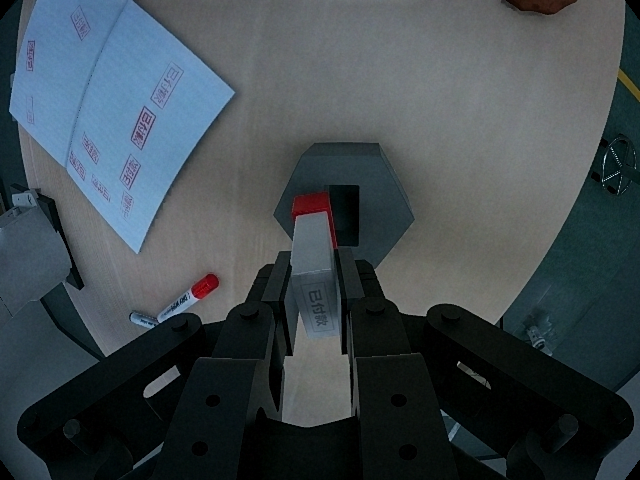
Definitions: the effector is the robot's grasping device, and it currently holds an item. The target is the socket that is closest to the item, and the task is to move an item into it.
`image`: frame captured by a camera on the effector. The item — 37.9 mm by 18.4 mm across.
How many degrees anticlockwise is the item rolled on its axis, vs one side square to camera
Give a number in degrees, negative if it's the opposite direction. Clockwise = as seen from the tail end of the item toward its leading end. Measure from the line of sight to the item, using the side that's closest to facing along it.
9
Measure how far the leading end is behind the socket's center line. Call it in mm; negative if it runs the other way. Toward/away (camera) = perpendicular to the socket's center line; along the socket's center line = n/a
6.1
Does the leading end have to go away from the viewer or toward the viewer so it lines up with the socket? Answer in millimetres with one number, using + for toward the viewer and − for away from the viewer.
6.1
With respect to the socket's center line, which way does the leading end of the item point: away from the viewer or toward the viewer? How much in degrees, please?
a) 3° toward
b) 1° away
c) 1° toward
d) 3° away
d
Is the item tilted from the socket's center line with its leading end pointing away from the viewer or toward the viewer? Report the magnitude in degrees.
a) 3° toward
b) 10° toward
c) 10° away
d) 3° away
d
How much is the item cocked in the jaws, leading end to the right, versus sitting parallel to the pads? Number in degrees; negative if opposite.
-1
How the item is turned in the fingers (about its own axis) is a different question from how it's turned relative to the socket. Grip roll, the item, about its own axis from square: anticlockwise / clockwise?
anticlockwise
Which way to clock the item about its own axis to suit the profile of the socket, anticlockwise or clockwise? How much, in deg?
7° clockwise
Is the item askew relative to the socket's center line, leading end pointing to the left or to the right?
left
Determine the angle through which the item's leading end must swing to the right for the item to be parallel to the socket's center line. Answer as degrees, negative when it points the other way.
10
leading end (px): (317, 224)
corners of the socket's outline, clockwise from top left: (323, 184), (359, 185), (358, 246), (326, 245)
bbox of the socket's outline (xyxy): [323, 184, 359, 246]
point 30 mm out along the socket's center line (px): (335, 244)
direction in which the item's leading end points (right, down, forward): [-0.02, -0.51, 0.86]
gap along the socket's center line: 5.8 mm
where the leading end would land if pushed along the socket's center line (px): (318, 219)
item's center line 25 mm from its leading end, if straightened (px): (307, 248)
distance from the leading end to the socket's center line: 13.8 mm
